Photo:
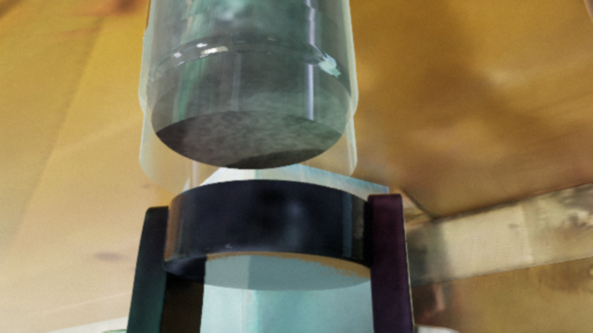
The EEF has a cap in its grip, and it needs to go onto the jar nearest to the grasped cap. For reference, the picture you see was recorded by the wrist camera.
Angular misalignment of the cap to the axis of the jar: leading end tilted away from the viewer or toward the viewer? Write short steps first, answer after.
If it were straight, the cap would be seen about 69° from end-on
It's seen about 73° from end-on
Its rear end leans 73 - 69 = 4° away from the viewer, so its leading end points toward the viewer
Answer: toward
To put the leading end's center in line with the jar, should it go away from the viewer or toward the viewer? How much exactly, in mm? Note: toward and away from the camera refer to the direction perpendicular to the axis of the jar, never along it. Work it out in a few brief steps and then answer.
Leading end at [273, 215], jar at [250, 128]
Gap along the axis ≈ 10.1 mm
Pushed straight on, it lands at [272, 173]
Its miss has a component of 45.0 px away from the viewer
Scale that way ≈ 2.21 px/mm
Offset = 45.0 / 2.21 = 20.4 mm
Answer: 20.4 mm toward
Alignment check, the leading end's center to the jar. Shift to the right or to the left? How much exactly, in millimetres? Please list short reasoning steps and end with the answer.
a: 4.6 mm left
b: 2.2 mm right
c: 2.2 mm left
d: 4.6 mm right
Leading end at [273, 215], jar at [250, 128]
Gap along the axis ≈ 10.1 mm
Pushed straight on, it lands at [272, 173]
Its miss has a component of 22.1 px to the right
Scale that way ≈ 4.81 px/mm
Offset = 22.1 / 4.81 = 4.6 mm
Answer: a
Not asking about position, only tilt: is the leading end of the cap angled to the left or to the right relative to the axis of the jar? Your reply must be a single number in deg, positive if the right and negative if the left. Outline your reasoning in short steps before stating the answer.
Leading end at [273, 215]
10 mm back along its center line: [271, 260]
If it were straight, that would be at [274, 260]
The difference has a component of 2.8 px to the left
At about 4.77 px/mm, that's 2.8 / 4.77 = 0.6 mm
Its rear end leans asin(0.6 / 10) = 3° that way, so its leading end points to the right
Answer: +3
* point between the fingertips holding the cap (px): [280, 209]
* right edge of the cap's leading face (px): [374, 219]
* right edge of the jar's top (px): [346, 127]
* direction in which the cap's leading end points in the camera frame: [0.03, -0.92, 0.38]
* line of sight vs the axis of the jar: 60°
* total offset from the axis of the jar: 20.8 mm
